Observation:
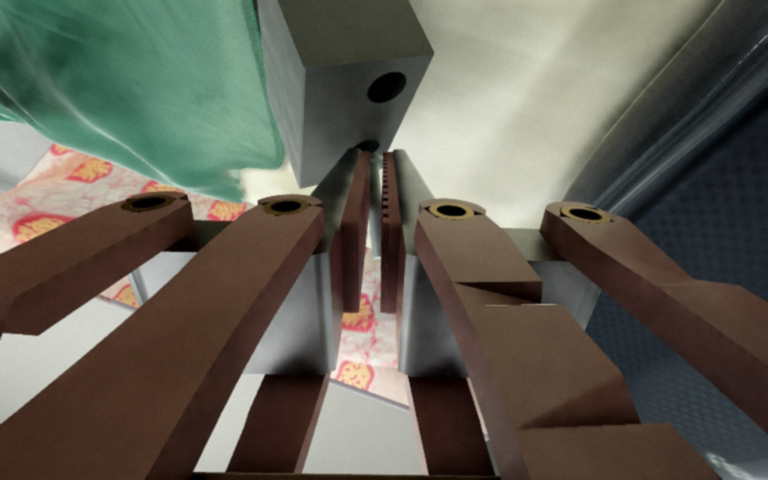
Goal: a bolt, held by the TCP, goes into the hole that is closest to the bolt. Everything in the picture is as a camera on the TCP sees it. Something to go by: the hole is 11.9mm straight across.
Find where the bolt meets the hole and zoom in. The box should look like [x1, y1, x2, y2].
[300, 120, 480, 300]
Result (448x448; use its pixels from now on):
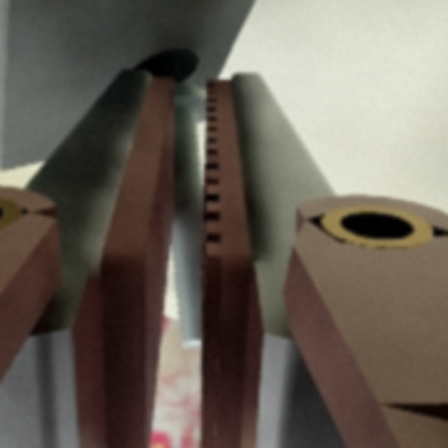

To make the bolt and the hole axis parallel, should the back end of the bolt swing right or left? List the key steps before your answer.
Leading end at (173, 91)
30 mm back along its center line: (196, 291)
If it were straight, that would be at (249, 278)
The difference has a component of 54.6 px left
At about 7.24 px/mm, that's 54.6 / 7.24 = 7.5 mm
Its back end leans asin(7.5 / 30) = 14° that way, so its leading end points right
So: Right

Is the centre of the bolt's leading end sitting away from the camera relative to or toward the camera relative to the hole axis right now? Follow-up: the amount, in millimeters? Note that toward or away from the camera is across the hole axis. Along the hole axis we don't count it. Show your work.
Leading end at (173, 91), hole at (161, 73)
Gap along the axis ≈ 4.6 mm
Pushed straight in, it lands at (162, 64)
Its miss has a component of 7.5 px toward the camera
Scale that way ≈ 3.22 px/mm
Offset = 7.5 / 3.22 = 2.3 mm
So: 2.3 mm toward

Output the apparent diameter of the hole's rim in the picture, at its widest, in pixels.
80

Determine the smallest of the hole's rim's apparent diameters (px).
37

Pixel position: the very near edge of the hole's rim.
(154, 54)

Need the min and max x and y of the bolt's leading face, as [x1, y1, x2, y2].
[138, 74, 206, 107]

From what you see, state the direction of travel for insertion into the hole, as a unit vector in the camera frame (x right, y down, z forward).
[-0.36, -0.91, 0.20]

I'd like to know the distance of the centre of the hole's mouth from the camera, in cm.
12.6 cm

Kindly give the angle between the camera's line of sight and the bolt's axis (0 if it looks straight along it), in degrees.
64

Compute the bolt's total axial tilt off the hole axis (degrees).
15
